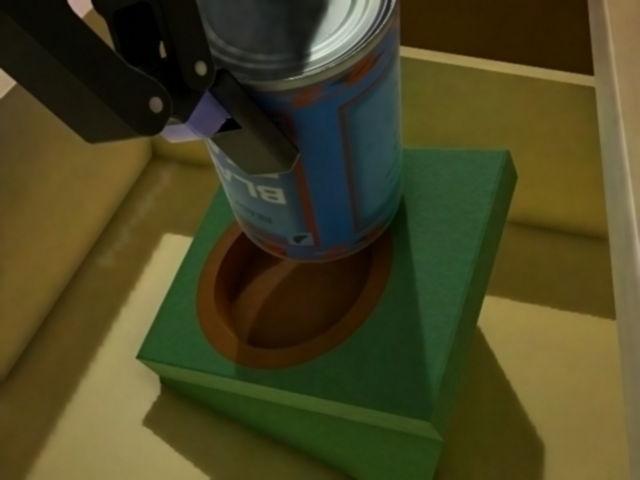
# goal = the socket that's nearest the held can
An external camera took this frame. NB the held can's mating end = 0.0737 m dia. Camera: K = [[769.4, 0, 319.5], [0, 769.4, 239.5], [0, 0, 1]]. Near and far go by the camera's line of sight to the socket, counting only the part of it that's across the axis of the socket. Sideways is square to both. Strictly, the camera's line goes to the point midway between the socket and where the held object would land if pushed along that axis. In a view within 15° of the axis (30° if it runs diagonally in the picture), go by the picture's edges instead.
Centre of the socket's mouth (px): [290, 269]
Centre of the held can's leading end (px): [316, 187]
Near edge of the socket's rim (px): [329, 328]
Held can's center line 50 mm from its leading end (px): [301, 115]
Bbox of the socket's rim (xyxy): [214, 199, 371, 348]
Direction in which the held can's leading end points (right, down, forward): [0.10, 0.47, 0.87]
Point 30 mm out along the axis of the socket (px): [259, 231]
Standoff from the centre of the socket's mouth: 15.4 mm
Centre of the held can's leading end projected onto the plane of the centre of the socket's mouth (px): [329, 207]

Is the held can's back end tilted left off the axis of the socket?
No

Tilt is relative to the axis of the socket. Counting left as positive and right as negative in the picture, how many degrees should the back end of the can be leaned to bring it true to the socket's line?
11°

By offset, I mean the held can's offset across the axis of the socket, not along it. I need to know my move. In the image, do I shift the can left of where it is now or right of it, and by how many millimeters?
Left of it, 30.0 mm

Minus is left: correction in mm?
-30.0 mm

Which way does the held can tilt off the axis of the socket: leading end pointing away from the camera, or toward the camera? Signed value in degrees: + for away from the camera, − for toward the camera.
15

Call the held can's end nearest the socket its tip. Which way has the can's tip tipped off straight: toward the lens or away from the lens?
Away from the lens, by 15°.

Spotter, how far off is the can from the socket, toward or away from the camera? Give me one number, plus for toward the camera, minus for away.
-15.8 mm
